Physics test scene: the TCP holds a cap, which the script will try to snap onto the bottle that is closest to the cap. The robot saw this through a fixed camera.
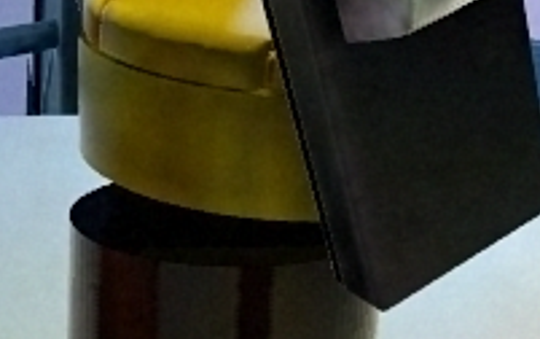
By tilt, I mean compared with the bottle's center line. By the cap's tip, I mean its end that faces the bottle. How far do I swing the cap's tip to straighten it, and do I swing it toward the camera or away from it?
3°, toward the camera
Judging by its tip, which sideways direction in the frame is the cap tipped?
Left
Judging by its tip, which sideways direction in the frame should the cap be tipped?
Right
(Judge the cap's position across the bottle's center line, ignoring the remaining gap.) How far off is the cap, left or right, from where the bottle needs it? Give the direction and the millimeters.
5 mm right
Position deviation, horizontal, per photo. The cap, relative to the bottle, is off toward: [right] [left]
Right
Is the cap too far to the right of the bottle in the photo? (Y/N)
Y
